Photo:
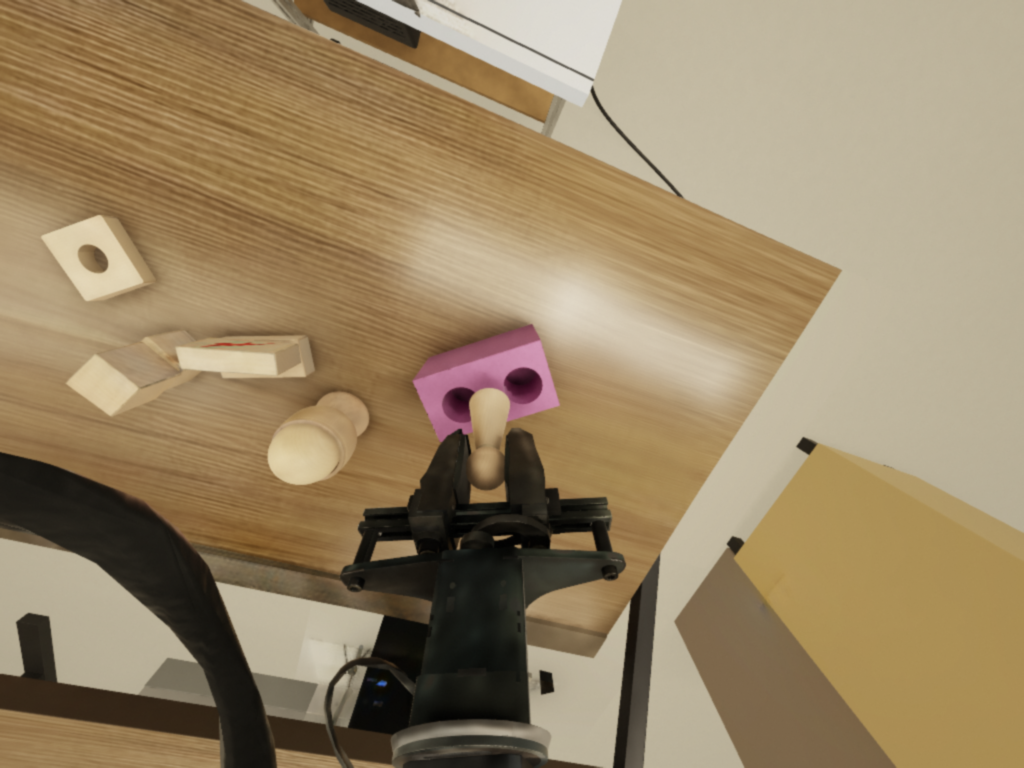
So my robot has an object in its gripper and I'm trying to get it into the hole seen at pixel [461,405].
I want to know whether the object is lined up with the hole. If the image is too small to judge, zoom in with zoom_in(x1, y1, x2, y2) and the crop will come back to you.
zoom_in(390, 350, 580, 540)
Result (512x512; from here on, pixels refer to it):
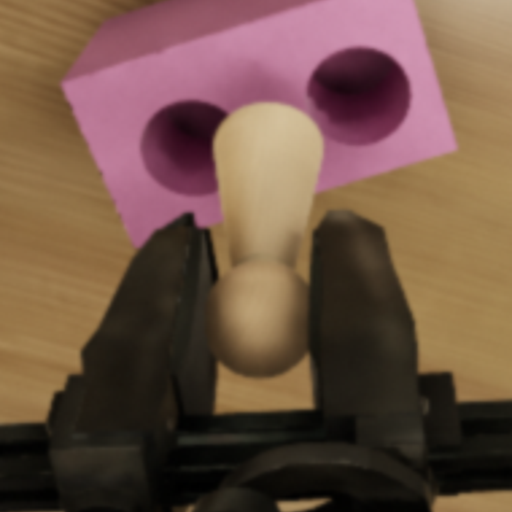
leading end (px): (268, 147)
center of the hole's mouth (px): (193, 149)
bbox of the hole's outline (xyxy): [140, 100, 245, 196]
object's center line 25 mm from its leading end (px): (265, 223)
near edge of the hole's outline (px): (200, 100)
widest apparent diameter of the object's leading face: 110 px
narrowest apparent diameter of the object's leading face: 87 px
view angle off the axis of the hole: 24°
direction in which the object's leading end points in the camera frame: [-0.03, -0.56, 0.83]
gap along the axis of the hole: 16.9 mm
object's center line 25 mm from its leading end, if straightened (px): (265, 197)
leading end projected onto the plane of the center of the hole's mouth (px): (270, 118)
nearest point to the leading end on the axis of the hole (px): (185, 179)
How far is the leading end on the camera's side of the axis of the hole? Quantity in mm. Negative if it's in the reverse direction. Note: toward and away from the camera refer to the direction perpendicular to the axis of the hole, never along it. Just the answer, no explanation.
11.0
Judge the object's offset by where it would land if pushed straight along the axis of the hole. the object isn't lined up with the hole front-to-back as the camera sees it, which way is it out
forward, toward the camera
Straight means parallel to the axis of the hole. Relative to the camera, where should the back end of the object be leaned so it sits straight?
Toward the camera
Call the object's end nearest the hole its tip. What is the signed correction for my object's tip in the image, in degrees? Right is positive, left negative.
2°
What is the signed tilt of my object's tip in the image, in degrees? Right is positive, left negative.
-2°
